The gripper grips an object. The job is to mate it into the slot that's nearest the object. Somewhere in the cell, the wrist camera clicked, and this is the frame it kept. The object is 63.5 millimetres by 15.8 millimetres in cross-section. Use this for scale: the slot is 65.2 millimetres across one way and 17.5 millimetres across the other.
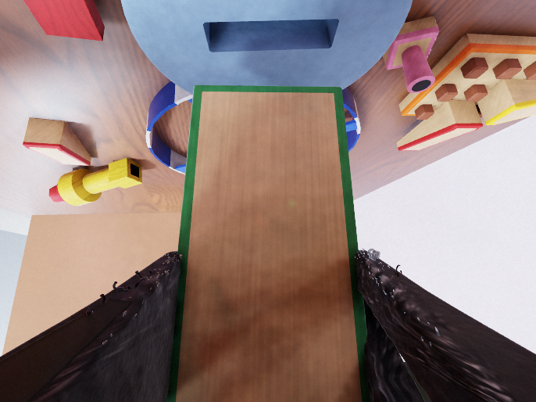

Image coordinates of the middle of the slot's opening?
[271, 36]
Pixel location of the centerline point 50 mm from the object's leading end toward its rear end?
[268, 203]
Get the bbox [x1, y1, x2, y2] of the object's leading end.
[193, 83, 342, 106]
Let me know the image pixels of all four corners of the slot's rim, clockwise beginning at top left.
[202, 22], [339, 18], [331, 48], [209, 52]
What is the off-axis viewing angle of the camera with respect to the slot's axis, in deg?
42°
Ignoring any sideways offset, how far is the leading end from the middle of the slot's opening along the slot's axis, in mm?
36.3 mm
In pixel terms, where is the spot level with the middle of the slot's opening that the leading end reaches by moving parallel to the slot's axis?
[263, 34]
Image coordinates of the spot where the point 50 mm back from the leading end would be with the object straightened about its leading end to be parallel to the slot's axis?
[277, 202]
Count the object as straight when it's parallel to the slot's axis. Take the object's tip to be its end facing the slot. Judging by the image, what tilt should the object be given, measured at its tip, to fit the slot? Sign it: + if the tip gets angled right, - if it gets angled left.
-4°
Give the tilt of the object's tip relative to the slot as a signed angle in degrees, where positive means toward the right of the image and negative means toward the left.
+4°
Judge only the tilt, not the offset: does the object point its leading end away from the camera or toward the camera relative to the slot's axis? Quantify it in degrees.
toward, 1°
